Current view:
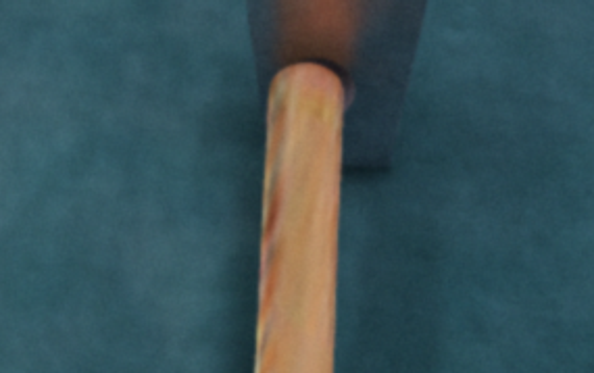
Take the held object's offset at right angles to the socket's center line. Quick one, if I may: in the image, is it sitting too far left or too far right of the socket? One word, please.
left
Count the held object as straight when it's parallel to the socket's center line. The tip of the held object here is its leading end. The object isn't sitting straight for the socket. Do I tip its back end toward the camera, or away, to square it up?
Toward
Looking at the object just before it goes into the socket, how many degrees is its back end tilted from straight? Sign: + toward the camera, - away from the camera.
-4.0°
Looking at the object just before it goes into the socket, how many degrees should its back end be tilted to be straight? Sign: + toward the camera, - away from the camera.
+4.0°
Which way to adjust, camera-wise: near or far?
Far.
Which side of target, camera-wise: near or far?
Near.
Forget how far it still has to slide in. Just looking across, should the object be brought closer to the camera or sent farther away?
farther away
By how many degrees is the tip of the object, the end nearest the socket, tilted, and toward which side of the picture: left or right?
3.8° to the left
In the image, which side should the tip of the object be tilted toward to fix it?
Right
